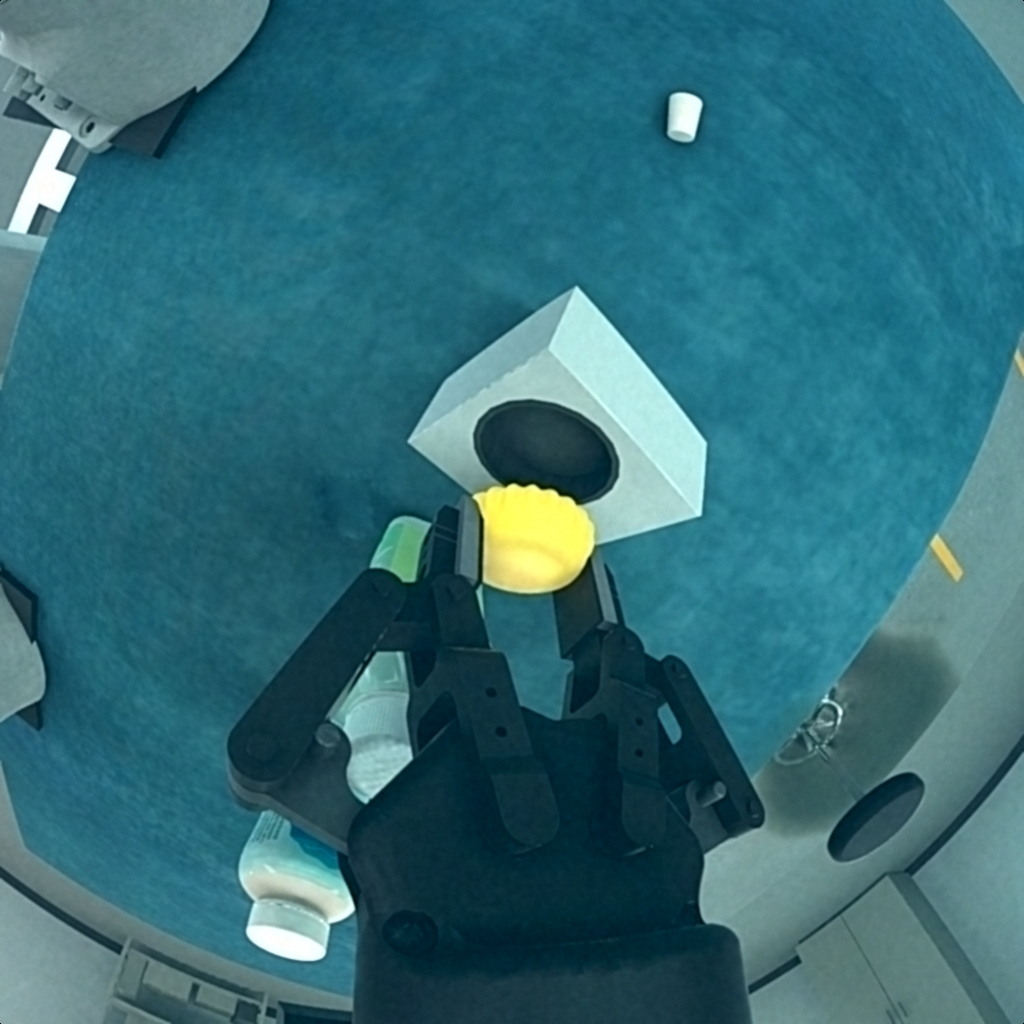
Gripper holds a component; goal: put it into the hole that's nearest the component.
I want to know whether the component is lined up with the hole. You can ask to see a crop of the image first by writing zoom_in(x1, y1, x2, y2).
zoom_in(360, 290, 650, 580)
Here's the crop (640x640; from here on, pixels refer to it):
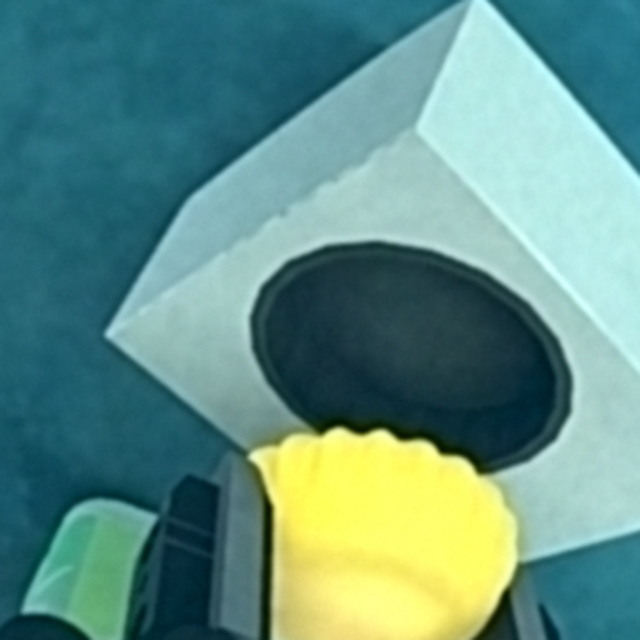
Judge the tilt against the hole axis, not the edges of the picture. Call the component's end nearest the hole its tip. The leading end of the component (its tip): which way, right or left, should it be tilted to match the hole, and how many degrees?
Right, 11°
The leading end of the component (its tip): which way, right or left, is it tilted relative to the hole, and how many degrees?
Left, 11°
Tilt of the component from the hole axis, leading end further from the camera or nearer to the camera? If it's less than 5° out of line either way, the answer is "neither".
neither
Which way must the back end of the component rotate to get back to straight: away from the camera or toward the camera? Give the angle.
Away from the camera, 2°
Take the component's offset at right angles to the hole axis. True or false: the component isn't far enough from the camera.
False
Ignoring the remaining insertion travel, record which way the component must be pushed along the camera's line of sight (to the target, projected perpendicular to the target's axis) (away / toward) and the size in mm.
Toward, 11.2 mm
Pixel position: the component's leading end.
[366, 513]
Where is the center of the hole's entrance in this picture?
[407, 370]
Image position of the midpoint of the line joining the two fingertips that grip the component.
[354, 575]
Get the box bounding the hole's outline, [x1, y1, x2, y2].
[264, 256, 556, 467]
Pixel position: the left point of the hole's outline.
[264, 320]
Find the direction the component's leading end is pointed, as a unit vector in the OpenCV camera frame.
[0.11, -0.81, 0.58]
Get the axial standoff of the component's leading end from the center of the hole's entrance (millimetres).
20.4
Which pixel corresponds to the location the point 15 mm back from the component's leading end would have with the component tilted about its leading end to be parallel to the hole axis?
[337, 593]
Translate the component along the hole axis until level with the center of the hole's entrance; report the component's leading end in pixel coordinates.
[401, 415]
